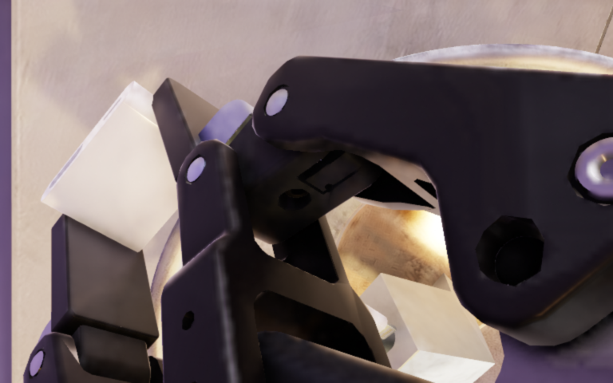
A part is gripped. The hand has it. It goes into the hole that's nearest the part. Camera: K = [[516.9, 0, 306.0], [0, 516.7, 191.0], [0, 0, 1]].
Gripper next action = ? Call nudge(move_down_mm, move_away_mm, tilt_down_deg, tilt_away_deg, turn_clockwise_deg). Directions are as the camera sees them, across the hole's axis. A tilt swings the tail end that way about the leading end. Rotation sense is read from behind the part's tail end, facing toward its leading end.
nudge(2.8, 4.2, 15, 3, 0)
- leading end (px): [390, 333]
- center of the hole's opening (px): [381, 340]
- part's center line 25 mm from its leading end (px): [341, 303]
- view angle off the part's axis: 44.8 degrees
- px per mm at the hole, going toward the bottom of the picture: 3.0
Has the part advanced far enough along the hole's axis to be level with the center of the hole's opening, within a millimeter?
yes
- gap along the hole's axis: 0.6 mm
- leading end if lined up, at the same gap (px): [380, 340]
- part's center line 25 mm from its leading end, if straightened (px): [333, 323]
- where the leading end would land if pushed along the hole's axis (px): [391, 334]
